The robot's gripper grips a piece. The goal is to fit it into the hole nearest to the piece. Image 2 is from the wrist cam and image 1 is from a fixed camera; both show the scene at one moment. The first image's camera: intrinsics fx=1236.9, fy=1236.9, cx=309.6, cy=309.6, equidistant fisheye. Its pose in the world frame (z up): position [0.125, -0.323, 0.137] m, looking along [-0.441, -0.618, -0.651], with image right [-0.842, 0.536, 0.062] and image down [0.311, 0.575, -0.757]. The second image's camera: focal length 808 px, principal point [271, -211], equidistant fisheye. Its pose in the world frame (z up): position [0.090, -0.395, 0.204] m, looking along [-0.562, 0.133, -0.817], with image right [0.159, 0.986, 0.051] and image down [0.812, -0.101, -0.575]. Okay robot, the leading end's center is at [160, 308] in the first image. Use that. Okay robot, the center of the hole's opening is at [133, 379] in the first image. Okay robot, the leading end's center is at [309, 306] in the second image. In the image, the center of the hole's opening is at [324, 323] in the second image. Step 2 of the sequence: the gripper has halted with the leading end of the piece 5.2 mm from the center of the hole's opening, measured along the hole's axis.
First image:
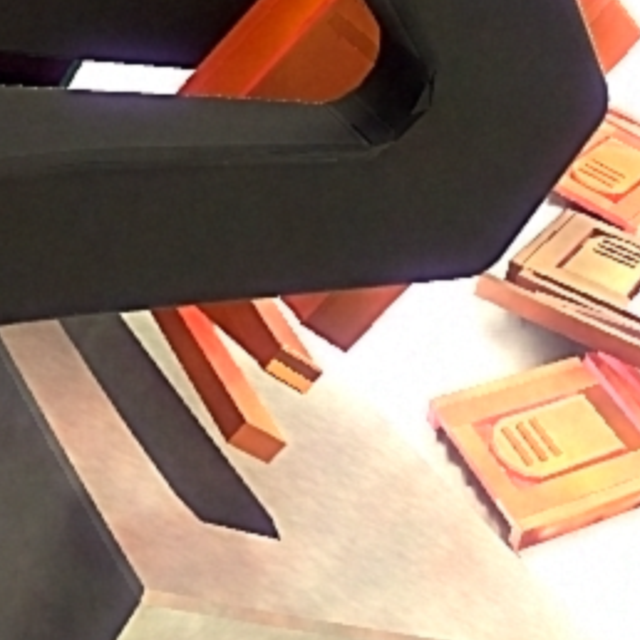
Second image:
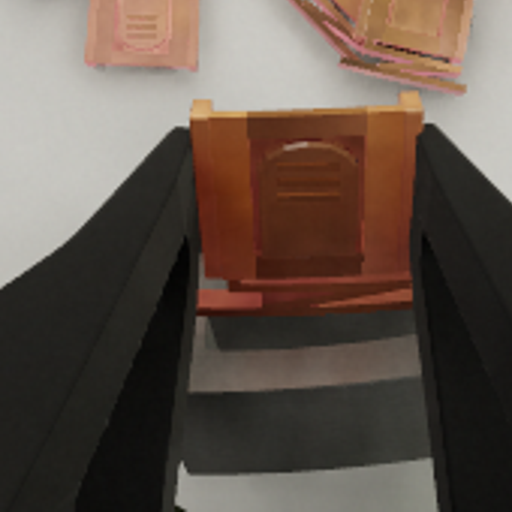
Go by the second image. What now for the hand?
Swing the piece's rear end 6 deg to the left and 9 deg nearer to the camera, pivoting on its leading end. Shift the piece 1.7 mm to the right. Then guide it straight in.

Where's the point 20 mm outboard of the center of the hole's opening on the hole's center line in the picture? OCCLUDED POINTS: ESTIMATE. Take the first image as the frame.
[276, 139]

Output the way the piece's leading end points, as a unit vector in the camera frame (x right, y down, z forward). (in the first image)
[-0.67, 0.72, 0.17]

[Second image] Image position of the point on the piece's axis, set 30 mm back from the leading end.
[307, 145]

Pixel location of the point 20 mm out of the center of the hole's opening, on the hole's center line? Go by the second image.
[311, 246]

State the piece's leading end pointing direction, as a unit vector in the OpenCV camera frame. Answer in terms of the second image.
[0.03, 0.99, 0.16]

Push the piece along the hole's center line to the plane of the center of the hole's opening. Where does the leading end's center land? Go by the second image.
[312, 324]

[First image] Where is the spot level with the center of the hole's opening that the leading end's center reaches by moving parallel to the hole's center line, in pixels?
[126, 367]

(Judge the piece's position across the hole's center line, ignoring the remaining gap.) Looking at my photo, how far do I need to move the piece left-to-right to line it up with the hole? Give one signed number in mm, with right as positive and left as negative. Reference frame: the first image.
+0.9 mm

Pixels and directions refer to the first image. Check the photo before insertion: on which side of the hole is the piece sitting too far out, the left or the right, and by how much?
The left, 0.9 mm
